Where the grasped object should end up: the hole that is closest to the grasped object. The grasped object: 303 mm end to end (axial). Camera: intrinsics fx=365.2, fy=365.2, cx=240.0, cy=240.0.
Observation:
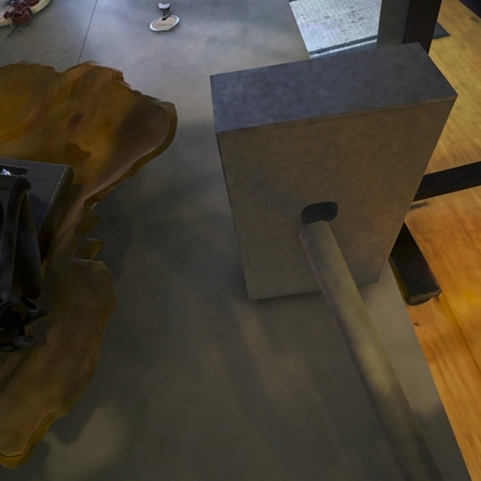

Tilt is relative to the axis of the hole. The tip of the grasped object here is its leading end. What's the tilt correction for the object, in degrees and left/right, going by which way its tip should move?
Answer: 7° right
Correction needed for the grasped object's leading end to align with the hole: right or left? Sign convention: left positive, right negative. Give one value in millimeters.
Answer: -3.7
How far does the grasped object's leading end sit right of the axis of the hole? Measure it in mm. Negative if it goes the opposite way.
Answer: -3.7
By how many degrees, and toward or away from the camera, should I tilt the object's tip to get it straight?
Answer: 13 degrees, away from the camera.
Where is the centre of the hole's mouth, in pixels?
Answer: (319, 213)
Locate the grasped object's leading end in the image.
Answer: (312, 226)
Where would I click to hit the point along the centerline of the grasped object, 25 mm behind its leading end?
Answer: (339, 291)
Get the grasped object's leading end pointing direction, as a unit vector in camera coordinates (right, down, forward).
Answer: [-0.29, -0.87, 0.41]
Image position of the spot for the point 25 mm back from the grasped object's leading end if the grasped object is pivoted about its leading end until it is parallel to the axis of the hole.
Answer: (328, 288)
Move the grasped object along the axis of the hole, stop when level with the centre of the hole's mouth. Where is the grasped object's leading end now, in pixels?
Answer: (309, 215)
